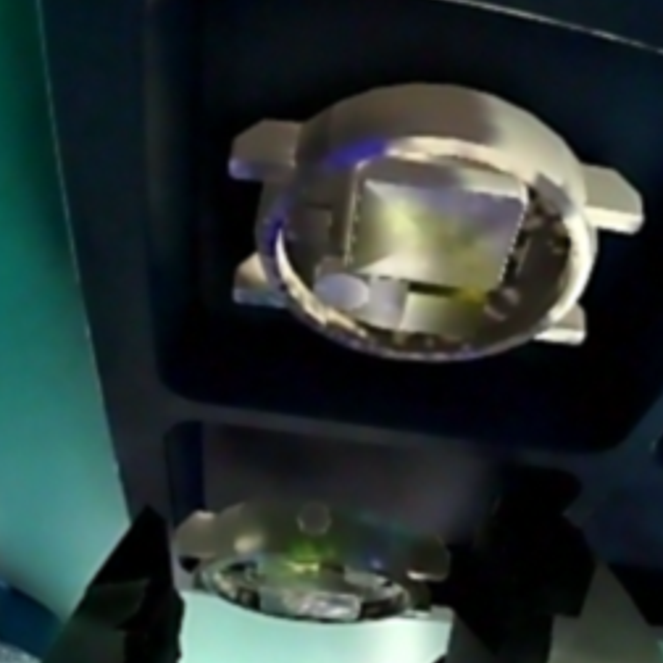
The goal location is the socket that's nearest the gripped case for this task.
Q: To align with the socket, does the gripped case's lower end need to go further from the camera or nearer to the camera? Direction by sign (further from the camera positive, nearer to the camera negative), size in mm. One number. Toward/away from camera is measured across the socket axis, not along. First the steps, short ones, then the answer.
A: Leading end at (315, 537), socket at (353, 534)
Gap along the axis ≈ 2.4 mm
Pushed straight in, it lands at (316, 524)
Its miss has a component of 6.3 px nearer to the camera
Scale that way ≈ 2.37 px/mm
Offset = 6.3 / 2.37 = 2.7 mm
Final answer: 2.7

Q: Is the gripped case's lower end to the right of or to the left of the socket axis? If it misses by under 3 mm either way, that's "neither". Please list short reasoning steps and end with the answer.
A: Leading end at (315, 537), socket at (353, 534)
Gap along the axis ≈ 2.4 mm
Pushed straight in, it lands at (316, 524)
Its miss has a component of 37.1 px to the left
Scale that way ≈ 5.87 px/mm
Offset = 37.1 / 5.87 = 6.3 mm
Final answer: Left

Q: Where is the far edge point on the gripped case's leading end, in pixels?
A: (314, 572)

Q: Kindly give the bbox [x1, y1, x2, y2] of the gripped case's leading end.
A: [209, 492, 422, 574]

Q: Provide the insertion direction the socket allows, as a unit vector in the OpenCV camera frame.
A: [0.05, -0.87, 0.48]

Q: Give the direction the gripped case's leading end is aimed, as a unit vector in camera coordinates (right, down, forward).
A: [0.06, -0.89, 0.45]
